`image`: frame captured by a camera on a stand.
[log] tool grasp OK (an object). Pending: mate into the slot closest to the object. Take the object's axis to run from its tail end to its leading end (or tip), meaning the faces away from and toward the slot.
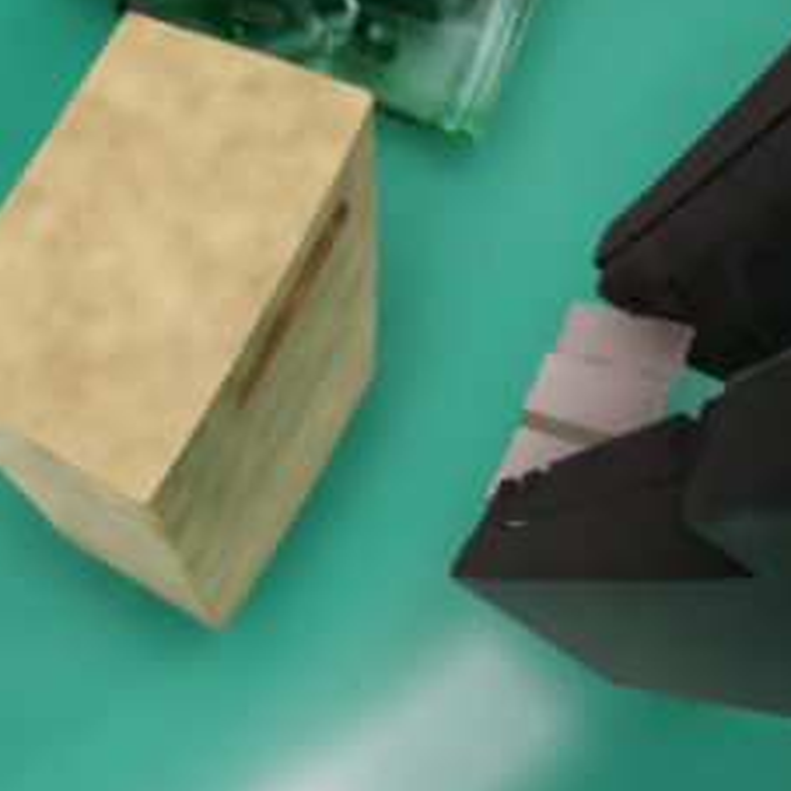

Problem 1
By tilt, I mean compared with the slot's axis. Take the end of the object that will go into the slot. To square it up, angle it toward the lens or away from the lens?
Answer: Toward the lens

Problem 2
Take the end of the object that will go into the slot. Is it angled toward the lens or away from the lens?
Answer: Away from the lens

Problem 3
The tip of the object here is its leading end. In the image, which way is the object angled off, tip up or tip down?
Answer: Tip down
